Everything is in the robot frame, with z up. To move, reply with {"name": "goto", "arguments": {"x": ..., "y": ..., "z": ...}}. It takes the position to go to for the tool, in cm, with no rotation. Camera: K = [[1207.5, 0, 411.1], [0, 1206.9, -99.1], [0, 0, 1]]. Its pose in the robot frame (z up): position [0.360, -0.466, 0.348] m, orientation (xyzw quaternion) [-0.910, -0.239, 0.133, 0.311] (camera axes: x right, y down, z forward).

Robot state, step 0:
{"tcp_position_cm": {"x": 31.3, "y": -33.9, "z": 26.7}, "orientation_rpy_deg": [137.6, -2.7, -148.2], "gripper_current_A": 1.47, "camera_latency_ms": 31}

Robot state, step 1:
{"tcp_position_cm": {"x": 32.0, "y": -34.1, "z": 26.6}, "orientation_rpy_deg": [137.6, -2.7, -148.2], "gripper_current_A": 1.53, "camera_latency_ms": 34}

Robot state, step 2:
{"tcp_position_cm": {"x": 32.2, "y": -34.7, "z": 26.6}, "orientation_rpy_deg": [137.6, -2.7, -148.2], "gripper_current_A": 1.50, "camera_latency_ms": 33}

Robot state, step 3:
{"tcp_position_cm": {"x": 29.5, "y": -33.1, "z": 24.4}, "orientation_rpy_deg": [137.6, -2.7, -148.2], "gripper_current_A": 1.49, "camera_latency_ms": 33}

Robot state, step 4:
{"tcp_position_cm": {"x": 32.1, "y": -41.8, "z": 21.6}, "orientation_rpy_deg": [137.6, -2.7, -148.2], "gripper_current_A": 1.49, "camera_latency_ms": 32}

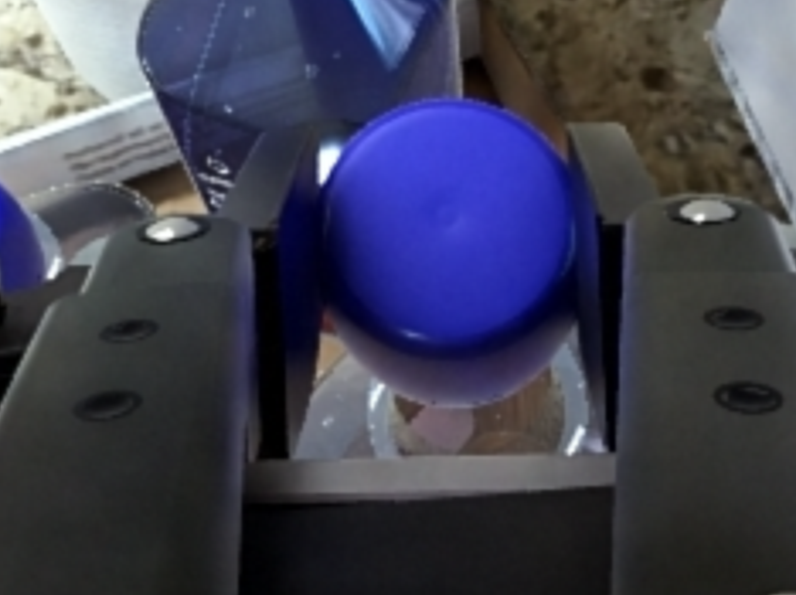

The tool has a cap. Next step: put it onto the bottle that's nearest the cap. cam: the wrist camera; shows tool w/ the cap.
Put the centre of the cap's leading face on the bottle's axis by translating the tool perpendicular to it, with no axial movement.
{"name": "goto", "arguments": {"x": 32.1, "y": -41.8, "z": 21.6}}

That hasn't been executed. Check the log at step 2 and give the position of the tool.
{"x": 32.2, "y": -34.7, "z": 26.6}
